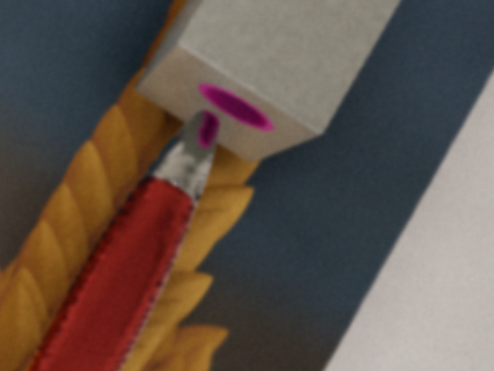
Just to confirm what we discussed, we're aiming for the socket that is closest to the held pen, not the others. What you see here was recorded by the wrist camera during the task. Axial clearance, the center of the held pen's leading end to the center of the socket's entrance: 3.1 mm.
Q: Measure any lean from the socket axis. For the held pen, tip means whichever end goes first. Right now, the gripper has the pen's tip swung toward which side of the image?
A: Left
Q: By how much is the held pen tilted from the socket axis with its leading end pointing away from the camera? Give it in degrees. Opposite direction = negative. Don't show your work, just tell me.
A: +13
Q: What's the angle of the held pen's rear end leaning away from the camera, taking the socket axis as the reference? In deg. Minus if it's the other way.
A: -13
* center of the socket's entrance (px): (235, 107)
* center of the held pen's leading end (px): (209, 116)
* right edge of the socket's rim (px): (266, 125)
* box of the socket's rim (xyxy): [205, 87, 266, 126]
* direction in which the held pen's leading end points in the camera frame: [0.45, -0.84, 0.31]
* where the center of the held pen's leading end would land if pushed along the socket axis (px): (218, 100)
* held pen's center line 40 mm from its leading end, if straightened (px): (82, 329)
